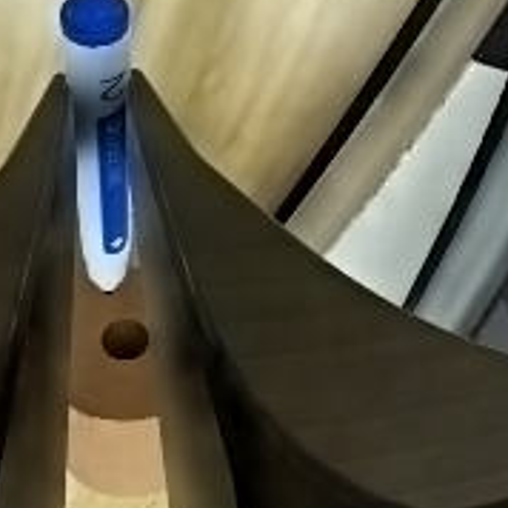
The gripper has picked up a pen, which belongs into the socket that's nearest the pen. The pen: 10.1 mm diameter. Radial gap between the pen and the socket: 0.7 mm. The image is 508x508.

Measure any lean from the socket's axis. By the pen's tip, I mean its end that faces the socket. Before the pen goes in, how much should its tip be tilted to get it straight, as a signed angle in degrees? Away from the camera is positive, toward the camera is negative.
-10°
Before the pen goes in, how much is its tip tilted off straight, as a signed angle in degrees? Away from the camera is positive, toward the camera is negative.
+10°
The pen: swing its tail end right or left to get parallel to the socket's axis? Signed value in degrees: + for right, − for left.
-1
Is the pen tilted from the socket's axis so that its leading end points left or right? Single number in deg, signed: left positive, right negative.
+1
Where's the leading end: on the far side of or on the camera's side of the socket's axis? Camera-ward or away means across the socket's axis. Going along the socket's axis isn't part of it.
Far side
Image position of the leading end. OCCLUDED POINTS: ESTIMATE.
[108, 292]
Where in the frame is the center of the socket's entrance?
[125, 339]
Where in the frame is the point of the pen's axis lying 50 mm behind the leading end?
[102, 180]
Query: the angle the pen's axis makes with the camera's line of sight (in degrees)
25°
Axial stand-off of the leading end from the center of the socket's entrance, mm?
6.8 mm
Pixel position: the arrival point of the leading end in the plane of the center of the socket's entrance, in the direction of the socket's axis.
[109, 307]
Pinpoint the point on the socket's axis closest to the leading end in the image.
[124, 324]
